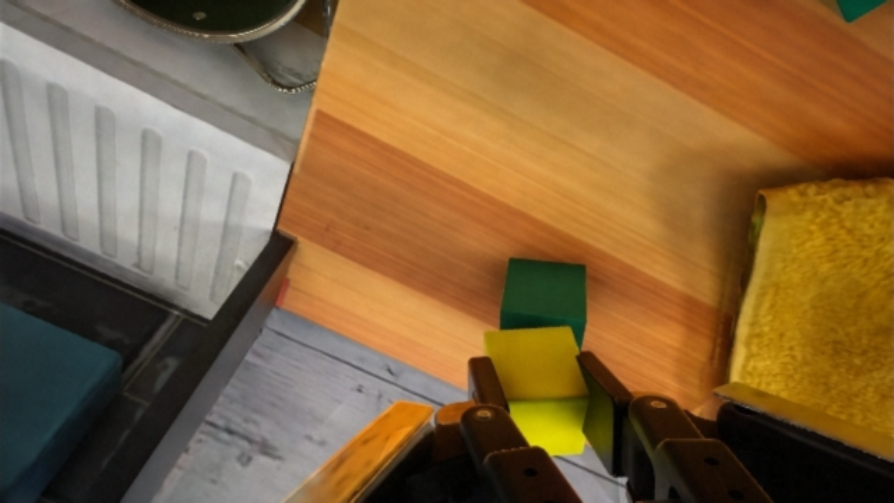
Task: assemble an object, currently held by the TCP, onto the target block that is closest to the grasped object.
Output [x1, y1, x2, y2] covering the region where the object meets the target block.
[390, 210, 620, 440]
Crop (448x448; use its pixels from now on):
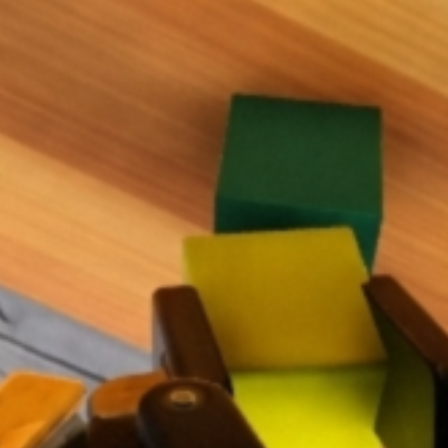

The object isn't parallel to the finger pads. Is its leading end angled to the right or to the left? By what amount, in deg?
right, 1°

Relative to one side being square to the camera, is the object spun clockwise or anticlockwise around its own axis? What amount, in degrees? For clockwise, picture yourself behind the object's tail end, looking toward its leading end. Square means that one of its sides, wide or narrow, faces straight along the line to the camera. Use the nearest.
clockwise, 12°

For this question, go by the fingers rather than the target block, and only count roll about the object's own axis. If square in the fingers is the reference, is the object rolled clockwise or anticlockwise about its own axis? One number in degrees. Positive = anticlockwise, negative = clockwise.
2

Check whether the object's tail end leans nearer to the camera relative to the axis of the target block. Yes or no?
yes

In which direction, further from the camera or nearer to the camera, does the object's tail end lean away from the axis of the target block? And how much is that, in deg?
nearer, 4°

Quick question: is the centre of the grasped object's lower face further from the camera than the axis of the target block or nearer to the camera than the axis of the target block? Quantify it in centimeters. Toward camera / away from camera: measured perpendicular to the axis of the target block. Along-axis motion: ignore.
further, 0.12 cm

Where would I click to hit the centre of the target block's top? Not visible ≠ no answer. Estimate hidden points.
(291, 261)

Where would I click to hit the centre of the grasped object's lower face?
(262, 288)

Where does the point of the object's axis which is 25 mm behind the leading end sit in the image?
(289, 405)

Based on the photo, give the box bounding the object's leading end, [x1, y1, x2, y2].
[180, 224, 351, 346]

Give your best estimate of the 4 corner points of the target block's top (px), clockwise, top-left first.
(213, 196), (384, 215), (364, 321), (209, 300)

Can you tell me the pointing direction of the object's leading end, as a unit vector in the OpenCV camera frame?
[-0.05, -0.58, 0.81]

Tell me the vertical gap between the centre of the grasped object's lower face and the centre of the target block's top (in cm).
0.62 cm

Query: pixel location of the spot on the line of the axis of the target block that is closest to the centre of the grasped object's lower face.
(289, 287)

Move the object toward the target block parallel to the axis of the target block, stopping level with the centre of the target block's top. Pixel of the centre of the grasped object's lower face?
(265, 262)
